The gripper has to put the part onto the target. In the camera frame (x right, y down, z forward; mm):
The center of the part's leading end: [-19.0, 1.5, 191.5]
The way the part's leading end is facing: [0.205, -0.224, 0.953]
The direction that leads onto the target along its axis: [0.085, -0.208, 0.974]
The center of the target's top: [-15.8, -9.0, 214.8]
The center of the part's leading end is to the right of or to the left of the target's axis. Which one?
left

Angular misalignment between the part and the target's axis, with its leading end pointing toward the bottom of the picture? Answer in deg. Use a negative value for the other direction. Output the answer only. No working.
-1

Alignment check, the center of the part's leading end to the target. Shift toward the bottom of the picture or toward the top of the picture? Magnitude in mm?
up, 5.4 mm

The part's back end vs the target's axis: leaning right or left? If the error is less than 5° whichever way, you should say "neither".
left
